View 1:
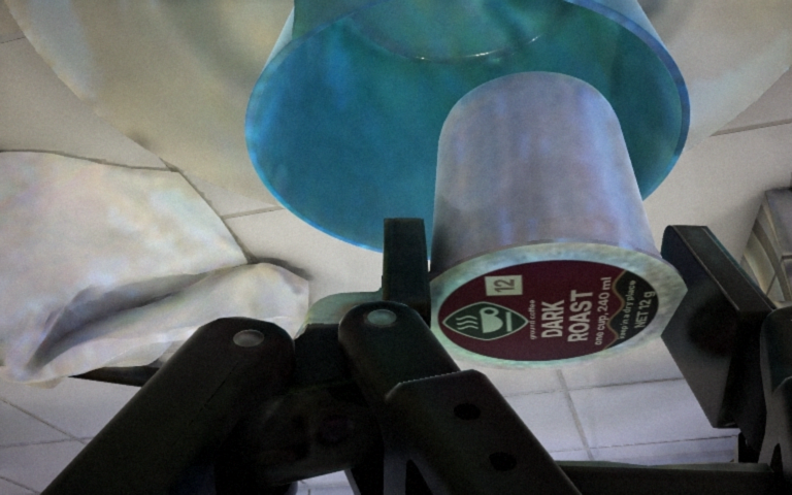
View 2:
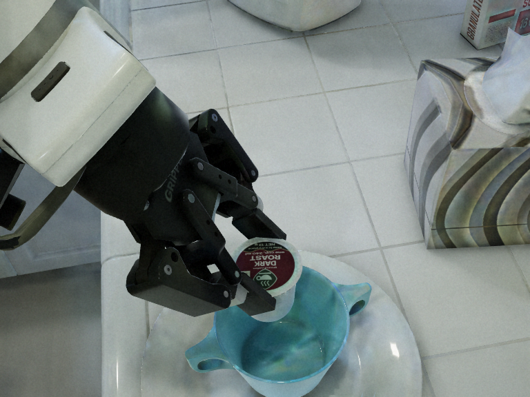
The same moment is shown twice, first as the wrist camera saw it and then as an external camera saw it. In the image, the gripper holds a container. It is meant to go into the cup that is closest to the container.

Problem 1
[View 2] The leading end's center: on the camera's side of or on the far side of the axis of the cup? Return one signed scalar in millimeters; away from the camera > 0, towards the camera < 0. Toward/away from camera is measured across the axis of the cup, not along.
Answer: 14.4

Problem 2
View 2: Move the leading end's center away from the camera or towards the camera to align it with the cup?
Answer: towards

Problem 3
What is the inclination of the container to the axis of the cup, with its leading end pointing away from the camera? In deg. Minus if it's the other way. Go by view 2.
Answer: -1

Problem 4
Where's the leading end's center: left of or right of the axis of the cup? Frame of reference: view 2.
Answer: left

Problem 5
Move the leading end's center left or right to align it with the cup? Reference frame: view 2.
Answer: right

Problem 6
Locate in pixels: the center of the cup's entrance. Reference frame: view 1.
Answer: [463, 152]

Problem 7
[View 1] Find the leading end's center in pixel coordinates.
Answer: [526, 124]

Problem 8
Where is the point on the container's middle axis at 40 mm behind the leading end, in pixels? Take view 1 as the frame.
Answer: [543, 287]

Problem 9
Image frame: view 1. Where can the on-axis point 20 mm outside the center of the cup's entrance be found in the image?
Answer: [466, 227]

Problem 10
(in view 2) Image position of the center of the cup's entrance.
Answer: [281, 318]

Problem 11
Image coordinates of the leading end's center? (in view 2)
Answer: [268, 301]

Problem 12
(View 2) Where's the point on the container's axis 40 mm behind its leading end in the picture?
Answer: [265, 270]

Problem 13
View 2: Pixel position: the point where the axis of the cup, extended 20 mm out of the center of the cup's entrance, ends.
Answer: [280, 304]

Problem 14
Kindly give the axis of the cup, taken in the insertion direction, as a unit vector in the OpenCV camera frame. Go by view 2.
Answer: [0.05, 0.65, 0.76]

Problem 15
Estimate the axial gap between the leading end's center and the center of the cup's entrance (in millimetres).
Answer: 0.8 mm

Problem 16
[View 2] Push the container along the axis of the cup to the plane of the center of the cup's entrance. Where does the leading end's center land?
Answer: [268, 302]

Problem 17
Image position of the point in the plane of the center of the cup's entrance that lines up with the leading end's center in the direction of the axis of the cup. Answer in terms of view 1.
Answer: [526, 121]

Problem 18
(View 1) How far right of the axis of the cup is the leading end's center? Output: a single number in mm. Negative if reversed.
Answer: 13.9

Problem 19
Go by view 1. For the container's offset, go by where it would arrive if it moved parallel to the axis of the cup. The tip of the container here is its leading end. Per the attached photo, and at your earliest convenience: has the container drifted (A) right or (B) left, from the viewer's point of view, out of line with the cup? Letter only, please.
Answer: A

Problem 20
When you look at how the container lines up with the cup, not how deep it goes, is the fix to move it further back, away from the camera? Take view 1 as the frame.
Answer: Yes

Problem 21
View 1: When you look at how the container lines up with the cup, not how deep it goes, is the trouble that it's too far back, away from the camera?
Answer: No
